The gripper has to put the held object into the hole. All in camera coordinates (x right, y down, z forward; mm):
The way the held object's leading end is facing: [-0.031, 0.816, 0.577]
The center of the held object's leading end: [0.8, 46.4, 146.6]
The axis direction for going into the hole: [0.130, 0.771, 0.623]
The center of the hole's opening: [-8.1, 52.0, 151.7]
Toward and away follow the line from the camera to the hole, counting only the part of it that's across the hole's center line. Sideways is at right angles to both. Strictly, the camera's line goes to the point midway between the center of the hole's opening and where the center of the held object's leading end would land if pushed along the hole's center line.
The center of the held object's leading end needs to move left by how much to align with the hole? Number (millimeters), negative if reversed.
+9.4
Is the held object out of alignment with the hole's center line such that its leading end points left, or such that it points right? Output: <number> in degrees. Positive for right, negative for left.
-10
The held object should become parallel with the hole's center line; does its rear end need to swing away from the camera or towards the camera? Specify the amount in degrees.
Towards, 1°
